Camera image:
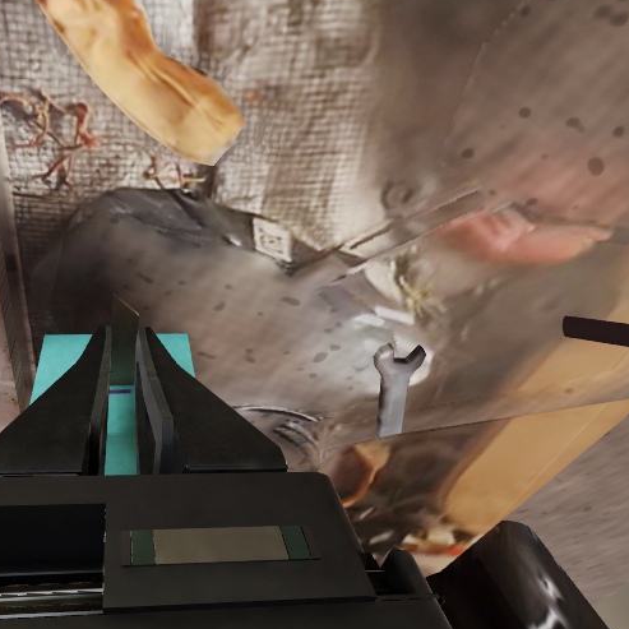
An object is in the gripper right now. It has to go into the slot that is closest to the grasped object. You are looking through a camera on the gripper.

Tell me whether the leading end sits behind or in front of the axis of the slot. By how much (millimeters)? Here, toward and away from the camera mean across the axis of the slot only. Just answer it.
behind, 2.5 mm
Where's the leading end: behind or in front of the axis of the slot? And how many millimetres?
behind, 2.5 mm
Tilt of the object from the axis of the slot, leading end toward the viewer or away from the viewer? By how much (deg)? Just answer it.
away, 11°
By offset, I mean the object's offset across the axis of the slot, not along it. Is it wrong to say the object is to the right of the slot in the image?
No
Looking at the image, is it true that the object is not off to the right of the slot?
No
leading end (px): (119, 384)
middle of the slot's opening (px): (115, 391)
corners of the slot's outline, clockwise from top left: (100, 390), (130, 389), (130, 393), (100, 393)
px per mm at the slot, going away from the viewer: 2.0
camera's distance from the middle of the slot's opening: 20.0 cm
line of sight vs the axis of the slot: 36°
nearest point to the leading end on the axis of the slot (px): (115, 389)
